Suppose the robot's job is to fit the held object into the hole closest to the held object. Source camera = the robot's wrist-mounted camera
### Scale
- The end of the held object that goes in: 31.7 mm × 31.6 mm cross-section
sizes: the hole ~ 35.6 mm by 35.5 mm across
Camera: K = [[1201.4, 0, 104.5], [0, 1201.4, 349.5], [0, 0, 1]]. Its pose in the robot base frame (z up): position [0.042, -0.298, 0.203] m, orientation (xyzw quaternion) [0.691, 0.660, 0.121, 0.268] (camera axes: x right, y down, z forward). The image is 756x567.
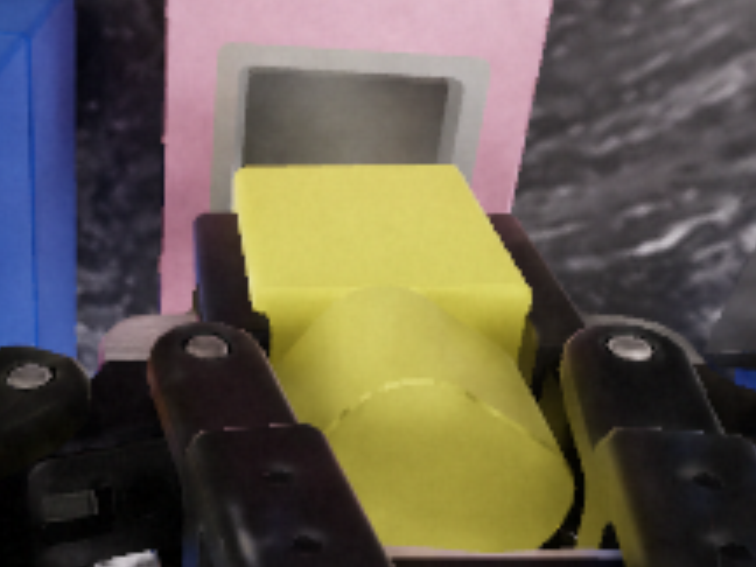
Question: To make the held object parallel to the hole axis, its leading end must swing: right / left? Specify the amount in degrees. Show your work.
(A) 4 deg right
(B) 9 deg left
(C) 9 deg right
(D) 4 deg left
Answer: Leading end at (339, 266)
50 mm back along its center line: (401, 466)
If it were straight, that would be at (328, 476)
The difference has a component of 72.7 px right
At about 9.16 px/mm, that's 72.7 / 9.16 = 7.9 mm
Its back end leans asin(7.9 / 50) = 9° that way, so its leading end points left
Answer: C

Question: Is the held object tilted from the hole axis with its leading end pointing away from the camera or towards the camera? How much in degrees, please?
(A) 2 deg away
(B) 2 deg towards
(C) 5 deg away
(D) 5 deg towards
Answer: A

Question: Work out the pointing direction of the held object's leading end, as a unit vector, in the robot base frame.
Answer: [0.03, -0.16, -0.99]

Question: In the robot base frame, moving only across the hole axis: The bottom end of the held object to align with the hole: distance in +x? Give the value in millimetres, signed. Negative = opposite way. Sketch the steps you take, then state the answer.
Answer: Move right ≈ -0.8 mm, along [0.05, 1.00, 0.00]
Move away from the camera ≈ -1.4 mm, along [1.00, -0.05, 0.00]
x: -0.8 × 0.05 + -1.4 × 1.0 = -1.4 mm
Answer: -1.4

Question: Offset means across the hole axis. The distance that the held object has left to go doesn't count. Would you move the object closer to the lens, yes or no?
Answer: Yes

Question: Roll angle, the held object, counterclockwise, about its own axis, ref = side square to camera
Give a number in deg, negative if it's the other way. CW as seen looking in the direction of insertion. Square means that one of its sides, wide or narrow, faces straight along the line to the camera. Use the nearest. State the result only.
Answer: -19

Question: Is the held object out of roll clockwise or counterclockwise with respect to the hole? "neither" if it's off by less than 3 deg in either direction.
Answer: neither

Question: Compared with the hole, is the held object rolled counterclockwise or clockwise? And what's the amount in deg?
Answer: 2 deg counterclockwise

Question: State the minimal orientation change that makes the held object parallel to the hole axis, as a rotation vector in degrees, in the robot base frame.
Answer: [9, 1, 0]

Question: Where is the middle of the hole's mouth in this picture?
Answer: (339, 174)

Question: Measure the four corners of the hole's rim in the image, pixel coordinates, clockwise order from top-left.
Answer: (239, 64), (466, 78), (432, 277), (227, 259)

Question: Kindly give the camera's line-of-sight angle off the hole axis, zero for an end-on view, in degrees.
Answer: 24

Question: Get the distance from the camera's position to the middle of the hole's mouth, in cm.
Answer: 20.6 cm

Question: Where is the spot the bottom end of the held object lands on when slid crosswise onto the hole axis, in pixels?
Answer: (334, 257)

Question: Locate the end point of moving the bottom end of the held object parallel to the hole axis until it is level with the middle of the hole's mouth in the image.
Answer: (343, 182)
